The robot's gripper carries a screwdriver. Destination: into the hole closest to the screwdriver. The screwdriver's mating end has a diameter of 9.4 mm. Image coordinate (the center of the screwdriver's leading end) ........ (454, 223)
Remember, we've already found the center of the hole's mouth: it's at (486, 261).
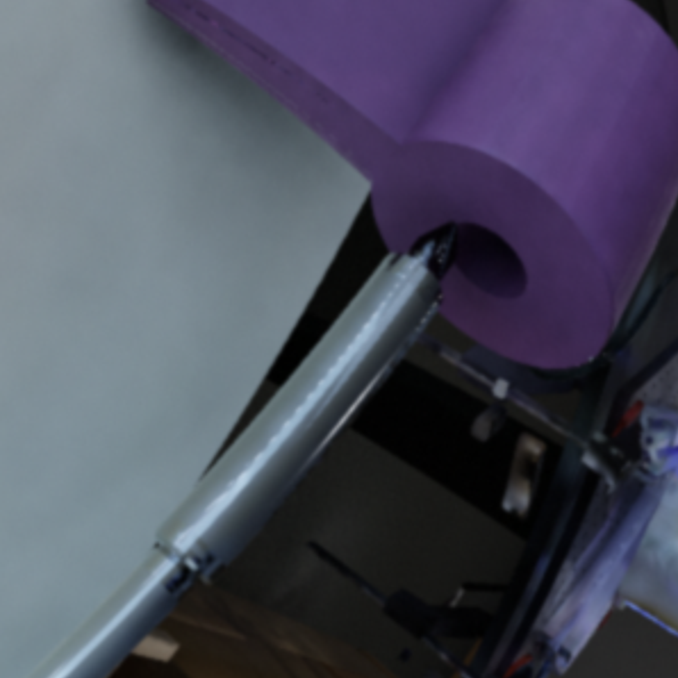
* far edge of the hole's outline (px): (470, 281)
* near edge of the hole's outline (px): (503, 238)
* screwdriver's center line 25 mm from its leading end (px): (357, 354)
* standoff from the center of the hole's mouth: 0.7 mm
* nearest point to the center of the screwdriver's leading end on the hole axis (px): (484, 264)
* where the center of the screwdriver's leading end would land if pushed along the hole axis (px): (456, 220)

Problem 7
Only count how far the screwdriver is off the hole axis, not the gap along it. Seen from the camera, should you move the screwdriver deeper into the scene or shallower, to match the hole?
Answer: Deeper

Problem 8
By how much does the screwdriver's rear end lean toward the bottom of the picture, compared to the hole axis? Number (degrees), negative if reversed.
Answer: 0
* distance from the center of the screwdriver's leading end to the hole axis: 7.3 mm
